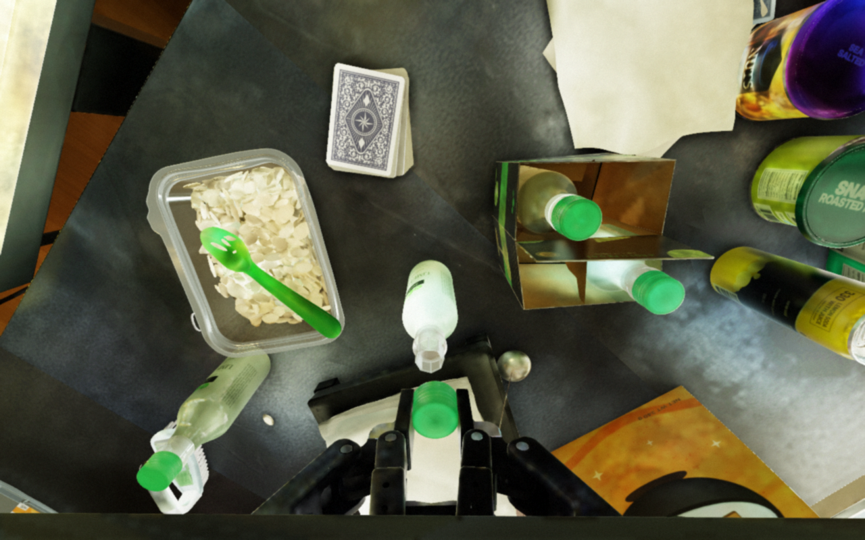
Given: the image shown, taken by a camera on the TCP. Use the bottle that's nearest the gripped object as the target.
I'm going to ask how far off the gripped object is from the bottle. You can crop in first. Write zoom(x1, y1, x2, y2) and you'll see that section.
zoom(380, 320, 510, 450)
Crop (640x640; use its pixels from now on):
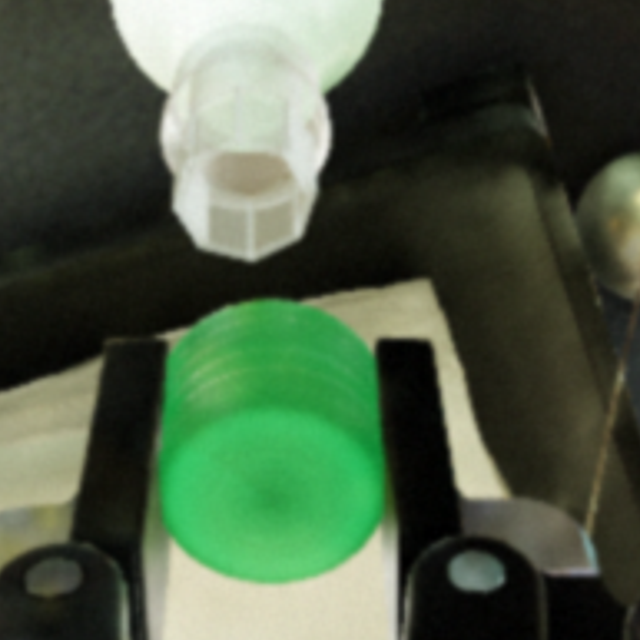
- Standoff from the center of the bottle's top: 46 mm
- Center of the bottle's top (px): (244, 200)
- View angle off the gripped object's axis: 38.8 degrees
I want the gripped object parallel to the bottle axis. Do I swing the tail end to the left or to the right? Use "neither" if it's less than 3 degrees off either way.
neither
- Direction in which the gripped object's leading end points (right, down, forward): [0.01, -0.33, 0.95]
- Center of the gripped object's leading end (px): (271, 383)
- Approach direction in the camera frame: [0.00, -0.33, 0.95]
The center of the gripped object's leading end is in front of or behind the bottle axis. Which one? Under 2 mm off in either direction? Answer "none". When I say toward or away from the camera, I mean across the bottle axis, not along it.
In front
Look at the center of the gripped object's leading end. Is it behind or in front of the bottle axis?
In front
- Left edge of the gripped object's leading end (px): (162, 383)
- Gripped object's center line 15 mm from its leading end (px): (271, 477)
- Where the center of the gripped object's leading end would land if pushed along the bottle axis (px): (268, 165)
